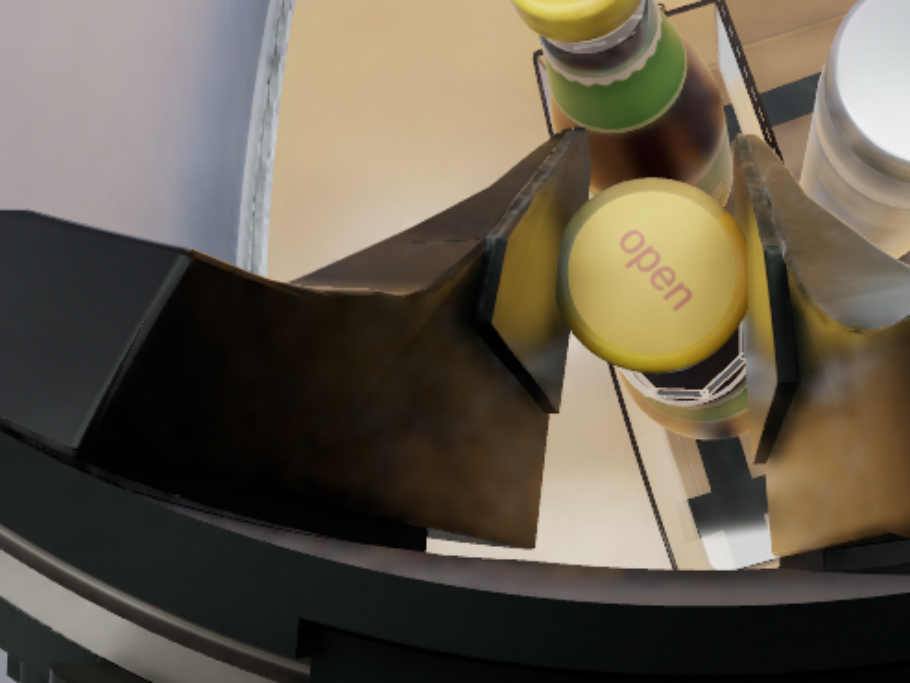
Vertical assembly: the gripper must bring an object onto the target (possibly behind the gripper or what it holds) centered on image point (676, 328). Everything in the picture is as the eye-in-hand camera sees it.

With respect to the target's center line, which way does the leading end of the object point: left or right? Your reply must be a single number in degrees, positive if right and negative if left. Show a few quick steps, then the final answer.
Leading end at (655, 282)
10 mm back along its center line: (652, 274)
If it were straight, that would be at (646, 274)
The difference has a component of 5.4 px right
At about 6.06 px/mm, that's 5.4 / 6.06 = 0.9 mm
Its tail end leans asin(0.9 / 10) = 5° that way, so its leading end points left
Answer: -5
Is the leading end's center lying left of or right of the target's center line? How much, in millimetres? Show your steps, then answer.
Leading end at (655, 282), target at (676, 328)
Gap along the axis ≈ 2.3 mm
Pushed straight on, it lands at (656, 284)
Its miss has a component of 20.4 px left
Scale that way ≈ 5.59 px/mm
Offset = 20.4 / 5.59 = 3.6 mm
Answer: Left, 3.6 mm
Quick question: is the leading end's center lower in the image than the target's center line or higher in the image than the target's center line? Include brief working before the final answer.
Leading end at (655, 282), target at (676, 328)
Gap along the axis ≈ 2.3 mm
Pushed straight on, it lands at (656, 284)
Its miss has a component of 44.6 px up in the image
Scale that way ≈ 5.46 px/mm
Offset = 44.6 / 5.46 = 8.2 mm
Answer: Higher
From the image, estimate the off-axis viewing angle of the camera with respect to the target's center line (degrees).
7°
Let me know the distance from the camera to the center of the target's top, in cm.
13.4 cm
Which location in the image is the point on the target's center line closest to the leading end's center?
(675, 328)
